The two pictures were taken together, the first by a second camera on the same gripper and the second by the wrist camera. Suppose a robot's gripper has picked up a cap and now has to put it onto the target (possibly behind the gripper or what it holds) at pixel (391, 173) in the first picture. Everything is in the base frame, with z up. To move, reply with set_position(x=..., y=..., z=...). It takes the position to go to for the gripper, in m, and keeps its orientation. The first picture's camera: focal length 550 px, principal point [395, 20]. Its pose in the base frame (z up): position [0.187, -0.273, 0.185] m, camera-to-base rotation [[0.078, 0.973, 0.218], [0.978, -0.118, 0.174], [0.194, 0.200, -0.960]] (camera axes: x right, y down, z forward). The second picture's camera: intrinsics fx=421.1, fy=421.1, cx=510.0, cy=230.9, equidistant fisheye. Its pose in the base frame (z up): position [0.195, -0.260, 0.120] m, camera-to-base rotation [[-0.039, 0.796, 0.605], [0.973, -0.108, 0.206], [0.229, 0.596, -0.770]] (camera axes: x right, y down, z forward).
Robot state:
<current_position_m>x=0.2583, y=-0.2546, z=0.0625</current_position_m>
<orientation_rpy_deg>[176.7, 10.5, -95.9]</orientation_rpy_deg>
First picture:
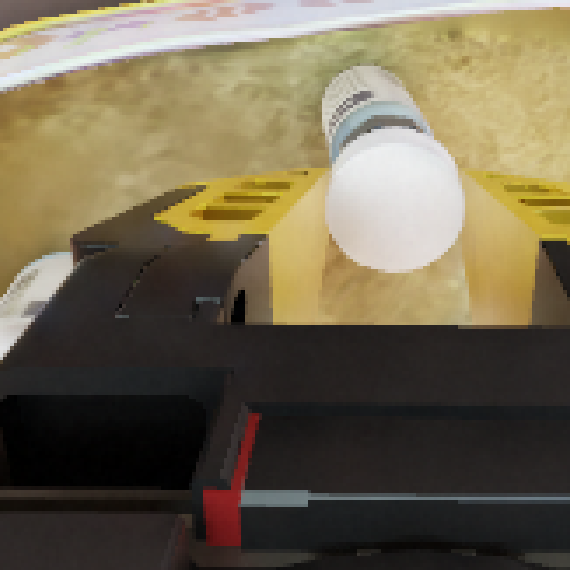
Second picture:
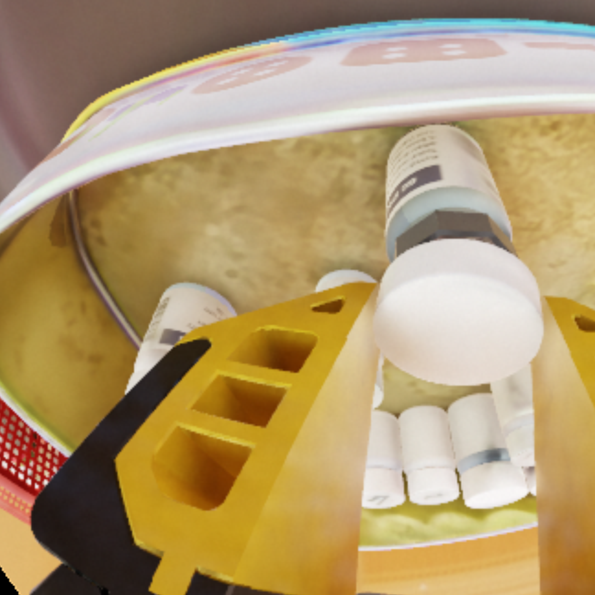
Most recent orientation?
[176.7, 10.5, -95.9]
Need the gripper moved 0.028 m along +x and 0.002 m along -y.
set_position(x=0.2863, y=-0.2566, z=0.0625)
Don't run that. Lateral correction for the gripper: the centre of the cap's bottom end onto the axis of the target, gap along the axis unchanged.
set_position(x=0.2561, y=-0.2546, z=0.0625)
